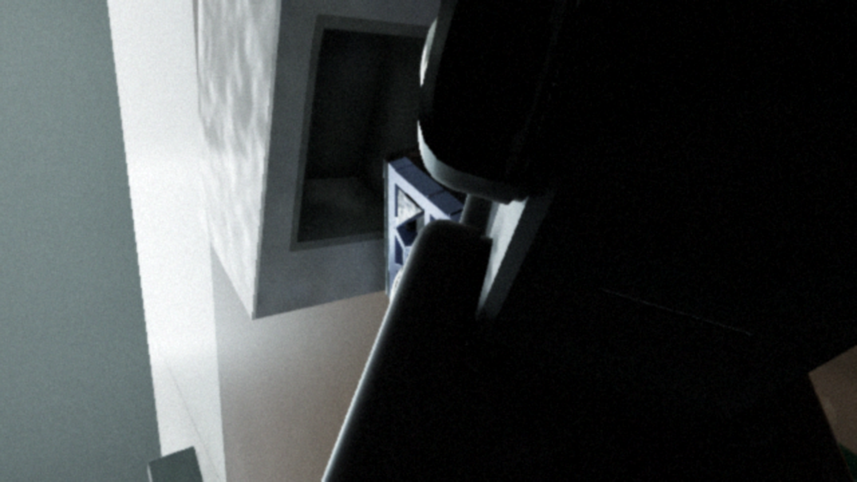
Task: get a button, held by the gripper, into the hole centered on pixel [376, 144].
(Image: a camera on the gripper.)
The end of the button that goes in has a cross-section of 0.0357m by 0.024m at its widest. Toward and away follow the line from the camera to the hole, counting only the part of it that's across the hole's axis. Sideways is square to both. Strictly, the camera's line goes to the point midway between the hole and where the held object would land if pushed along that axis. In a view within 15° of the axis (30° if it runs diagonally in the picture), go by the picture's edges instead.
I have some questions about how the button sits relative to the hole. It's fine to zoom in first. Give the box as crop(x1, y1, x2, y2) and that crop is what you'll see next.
crop(150, 0, 610, 460)
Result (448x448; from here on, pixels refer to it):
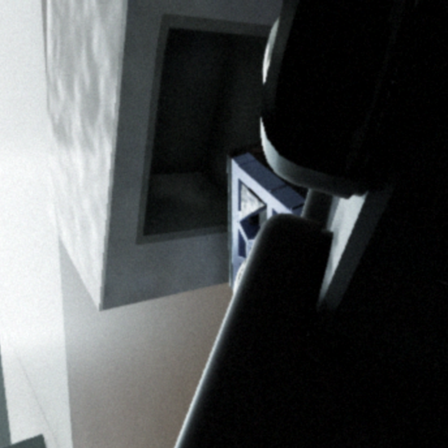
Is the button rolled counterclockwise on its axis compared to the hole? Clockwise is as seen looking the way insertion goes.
Yes
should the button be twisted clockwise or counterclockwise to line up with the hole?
clockwise
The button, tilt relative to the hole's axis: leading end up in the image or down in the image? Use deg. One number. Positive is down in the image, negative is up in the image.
0
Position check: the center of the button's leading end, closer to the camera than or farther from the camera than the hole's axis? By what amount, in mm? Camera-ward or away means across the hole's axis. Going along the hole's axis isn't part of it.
Farther, 21 mm
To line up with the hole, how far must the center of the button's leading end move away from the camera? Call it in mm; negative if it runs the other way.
-21
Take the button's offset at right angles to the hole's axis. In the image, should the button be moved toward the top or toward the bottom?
Top
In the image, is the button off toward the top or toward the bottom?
Bottom
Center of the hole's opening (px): [219, 140]
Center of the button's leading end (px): [272, 208]
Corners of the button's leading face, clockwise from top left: [225, 145], [322, 119], [305, 253], [227, 287]
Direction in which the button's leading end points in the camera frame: [-0.57, -0.53, 0.63]
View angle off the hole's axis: 39°
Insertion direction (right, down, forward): [-0.56, -0.53, 0.63]
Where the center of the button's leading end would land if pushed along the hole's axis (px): [269, 205]
